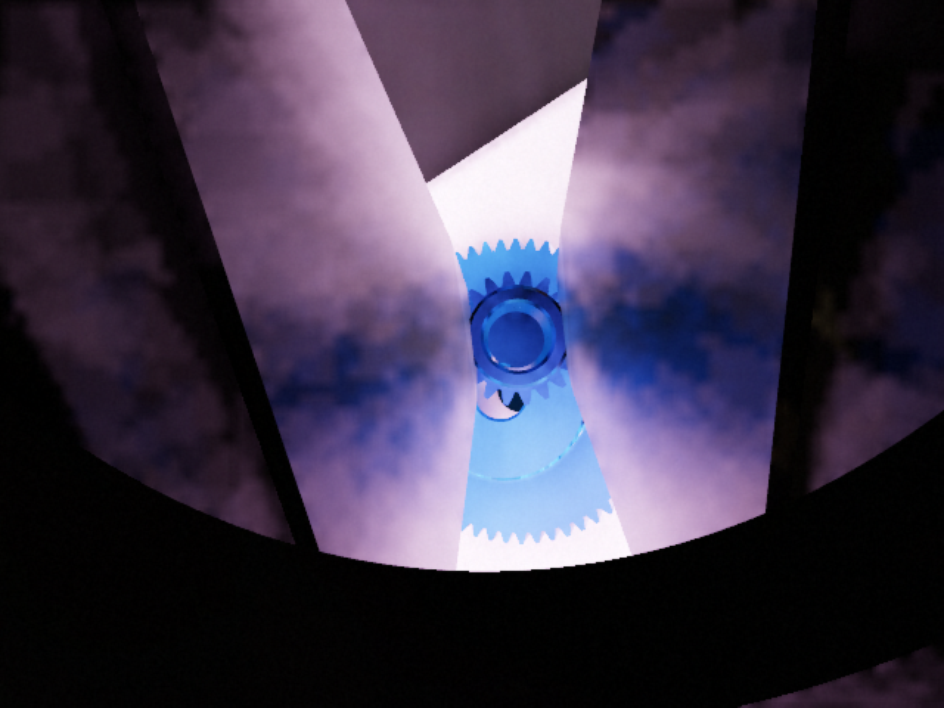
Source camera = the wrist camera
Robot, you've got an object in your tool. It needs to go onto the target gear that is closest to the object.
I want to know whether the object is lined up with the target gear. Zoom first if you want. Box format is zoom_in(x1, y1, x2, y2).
zoom_in(230, 60, 770, 600)
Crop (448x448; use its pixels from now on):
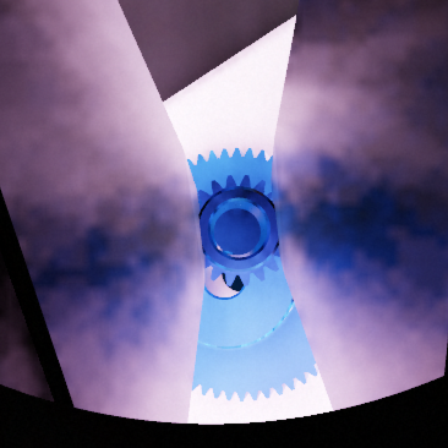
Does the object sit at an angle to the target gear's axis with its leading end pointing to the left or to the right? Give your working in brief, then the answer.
Leading end at (237,231)
20 mm back along its center line: (238,229)
If it were straight, that would be at (216,227)
The difference has a component of 22.3 px to the right
At about 5.47 px/mm, that's 22.3 / 5.47 = 4.1 mm
Its back end leans asin(4.1 / 20) = 12° that way, so its leading end points to the left
So: left
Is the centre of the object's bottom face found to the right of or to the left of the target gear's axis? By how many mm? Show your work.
Leading end at (237,231), target gear at (223,275)
Gap along the axis ≈ 5.2 mm
Pushed straight on, it lands at (241,232)
Its miss has a component of 18.0 px to the right
Scale that way ≈ 4.35 px/mm
Offset = 18.0 / 4.35 = 4.1 mm
So: right, 4.1 mm
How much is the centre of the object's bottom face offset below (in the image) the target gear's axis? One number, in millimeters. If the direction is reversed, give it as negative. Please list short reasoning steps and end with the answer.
Leading end at (237,231), target gear at (223,275)
Gap along the axis ≈ 5.2 mm
Pushed straight on, it lands at (241,232)
Its miss has a component of 42.6 px toward the top of the picture
Scale that way ≈ 4.43 px/mm
Offset = 42.6 / 4.43 = 9.6 mm
So: -9.6
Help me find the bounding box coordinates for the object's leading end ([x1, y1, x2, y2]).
[186, 181, 288, 282]
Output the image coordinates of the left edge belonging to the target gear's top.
(154,274)
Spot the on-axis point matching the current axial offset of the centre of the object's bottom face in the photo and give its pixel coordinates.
(218,276)
